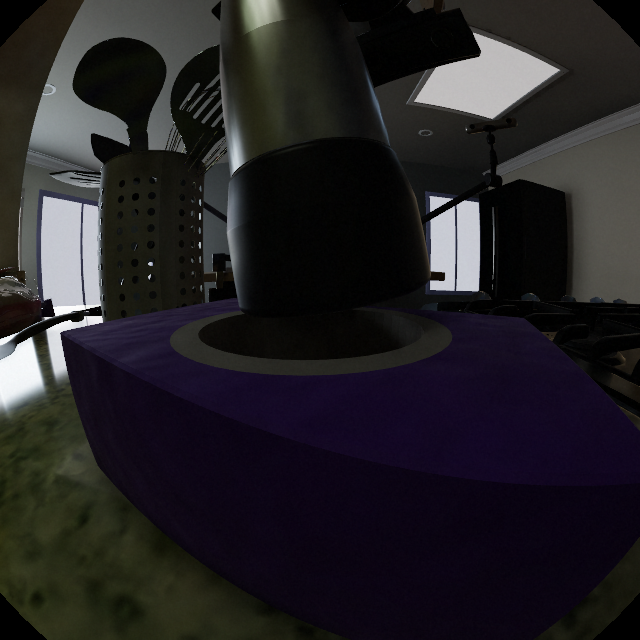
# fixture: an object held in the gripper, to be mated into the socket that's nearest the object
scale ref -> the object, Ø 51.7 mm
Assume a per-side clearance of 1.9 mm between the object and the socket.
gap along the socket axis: 7.8 mm
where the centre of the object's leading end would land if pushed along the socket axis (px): [335, 319]

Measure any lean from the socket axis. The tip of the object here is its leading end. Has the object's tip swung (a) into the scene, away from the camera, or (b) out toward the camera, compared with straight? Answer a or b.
a

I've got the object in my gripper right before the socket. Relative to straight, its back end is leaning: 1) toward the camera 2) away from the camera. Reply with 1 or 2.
1
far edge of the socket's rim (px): [314, 308]
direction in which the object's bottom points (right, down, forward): [0.18, 0.95, 0.26]
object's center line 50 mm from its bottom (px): [301, 116]
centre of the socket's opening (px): [310, 324]

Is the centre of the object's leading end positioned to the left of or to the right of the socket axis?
right

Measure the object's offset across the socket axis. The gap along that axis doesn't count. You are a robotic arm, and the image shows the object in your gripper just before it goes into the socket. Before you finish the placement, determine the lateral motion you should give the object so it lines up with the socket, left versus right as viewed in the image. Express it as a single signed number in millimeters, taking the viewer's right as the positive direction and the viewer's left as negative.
-6.4 mm
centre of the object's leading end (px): [335, 290]

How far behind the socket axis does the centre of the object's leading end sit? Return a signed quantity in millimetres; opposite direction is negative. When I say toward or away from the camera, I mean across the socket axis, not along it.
6.9
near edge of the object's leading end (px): [342, 313]
